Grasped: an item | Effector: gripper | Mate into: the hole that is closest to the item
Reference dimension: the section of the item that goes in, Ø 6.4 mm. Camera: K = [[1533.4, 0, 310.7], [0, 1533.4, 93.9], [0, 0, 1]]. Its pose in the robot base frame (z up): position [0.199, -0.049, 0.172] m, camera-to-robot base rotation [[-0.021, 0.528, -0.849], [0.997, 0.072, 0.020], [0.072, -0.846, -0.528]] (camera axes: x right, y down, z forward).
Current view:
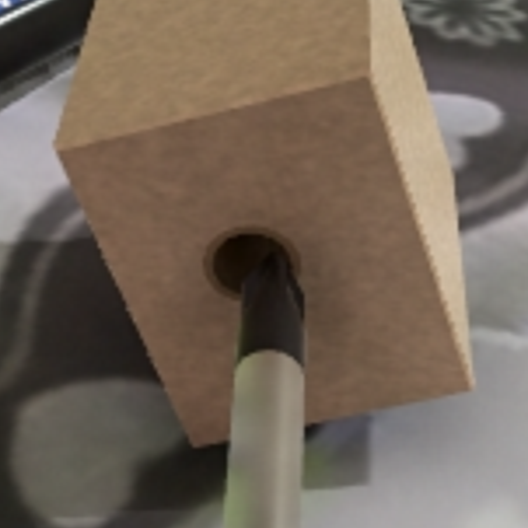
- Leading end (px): (275, 258)
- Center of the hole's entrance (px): (251, 265)
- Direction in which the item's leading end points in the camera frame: [0.01, -0.53, 0.85]
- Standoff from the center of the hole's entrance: 0.7 mm
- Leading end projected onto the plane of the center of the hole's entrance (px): (275, 253)
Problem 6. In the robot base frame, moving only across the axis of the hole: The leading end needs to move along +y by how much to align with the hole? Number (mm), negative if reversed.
-2.2
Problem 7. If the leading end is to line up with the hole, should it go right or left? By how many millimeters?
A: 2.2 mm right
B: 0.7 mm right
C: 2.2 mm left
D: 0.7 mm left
C
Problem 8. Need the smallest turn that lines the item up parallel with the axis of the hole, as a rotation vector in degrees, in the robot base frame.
[0, 0, -1]
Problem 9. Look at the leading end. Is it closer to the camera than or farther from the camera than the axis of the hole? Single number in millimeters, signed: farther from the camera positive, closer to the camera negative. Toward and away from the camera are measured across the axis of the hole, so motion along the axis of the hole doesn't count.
-1.7
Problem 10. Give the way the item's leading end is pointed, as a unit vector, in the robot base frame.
[-1.00, -0.01, 0.00]
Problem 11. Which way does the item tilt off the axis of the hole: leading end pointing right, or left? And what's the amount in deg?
Left, 1°
